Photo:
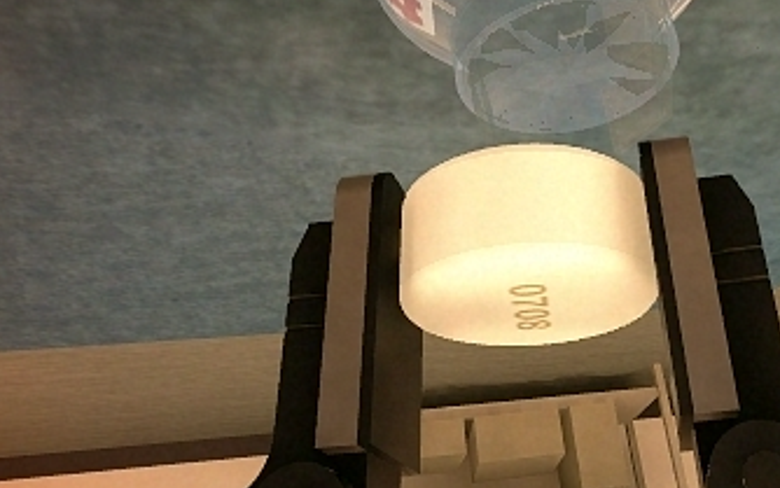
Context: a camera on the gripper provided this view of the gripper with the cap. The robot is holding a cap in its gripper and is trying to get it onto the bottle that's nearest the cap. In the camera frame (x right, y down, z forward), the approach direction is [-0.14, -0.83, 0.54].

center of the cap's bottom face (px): (525, 201)
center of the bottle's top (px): (576, 113)
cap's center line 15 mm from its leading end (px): (530, 298)
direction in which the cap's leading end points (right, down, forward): [-0.06, -0.85, 0.52]
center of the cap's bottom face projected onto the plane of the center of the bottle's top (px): (517, 151)
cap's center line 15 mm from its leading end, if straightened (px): (539, 296)
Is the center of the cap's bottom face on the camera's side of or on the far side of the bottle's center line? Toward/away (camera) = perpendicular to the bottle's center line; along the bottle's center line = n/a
far side
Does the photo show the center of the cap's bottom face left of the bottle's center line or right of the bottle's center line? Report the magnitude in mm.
left, 10 mm
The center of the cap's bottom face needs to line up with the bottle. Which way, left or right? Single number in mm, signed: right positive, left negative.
10
